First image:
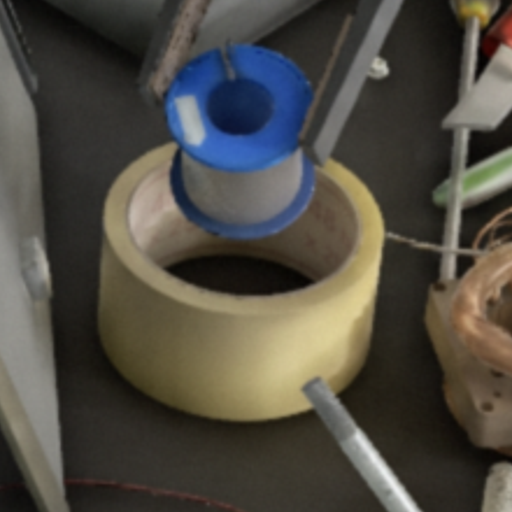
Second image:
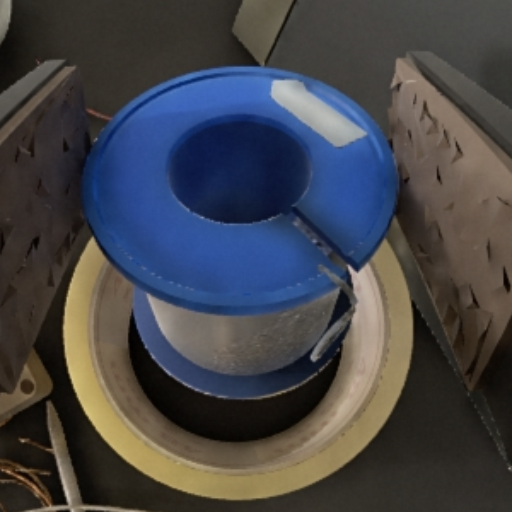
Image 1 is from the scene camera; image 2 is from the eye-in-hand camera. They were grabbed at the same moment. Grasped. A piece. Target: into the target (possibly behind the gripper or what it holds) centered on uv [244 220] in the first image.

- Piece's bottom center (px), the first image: (242, 178)
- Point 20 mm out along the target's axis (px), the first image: (248, 176)
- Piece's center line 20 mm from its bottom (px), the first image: (241, 146)
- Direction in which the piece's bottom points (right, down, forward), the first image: [0.00, 0.50, 0.86]
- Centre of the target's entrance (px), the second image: (239, 324)
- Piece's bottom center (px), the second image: (243, 294)
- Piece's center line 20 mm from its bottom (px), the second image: (242, 247)
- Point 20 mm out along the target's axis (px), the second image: (241, 317)
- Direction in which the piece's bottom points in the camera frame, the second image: [0.05, 0.71, 0.70]
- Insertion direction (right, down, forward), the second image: [0.01, 0.45, 0.89]
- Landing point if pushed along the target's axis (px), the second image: (241, 306)
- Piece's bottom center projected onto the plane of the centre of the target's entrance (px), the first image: (237, 228)
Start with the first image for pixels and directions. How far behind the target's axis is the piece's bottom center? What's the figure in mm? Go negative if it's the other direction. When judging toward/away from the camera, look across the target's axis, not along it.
-4.7
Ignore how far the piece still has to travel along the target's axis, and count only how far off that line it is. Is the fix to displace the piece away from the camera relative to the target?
Yes
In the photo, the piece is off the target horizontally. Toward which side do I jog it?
The right side
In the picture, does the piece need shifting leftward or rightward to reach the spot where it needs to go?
It needs shifting rightward.
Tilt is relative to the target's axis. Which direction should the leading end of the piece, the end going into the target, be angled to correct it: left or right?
left
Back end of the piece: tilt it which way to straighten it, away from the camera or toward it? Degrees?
Away from the camera, 19°
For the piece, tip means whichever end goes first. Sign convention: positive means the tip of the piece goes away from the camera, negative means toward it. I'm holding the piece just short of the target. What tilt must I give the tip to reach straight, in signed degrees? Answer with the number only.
-19
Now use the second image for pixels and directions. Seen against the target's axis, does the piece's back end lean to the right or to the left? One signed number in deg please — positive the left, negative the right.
+2
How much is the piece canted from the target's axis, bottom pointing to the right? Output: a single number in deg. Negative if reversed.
+2
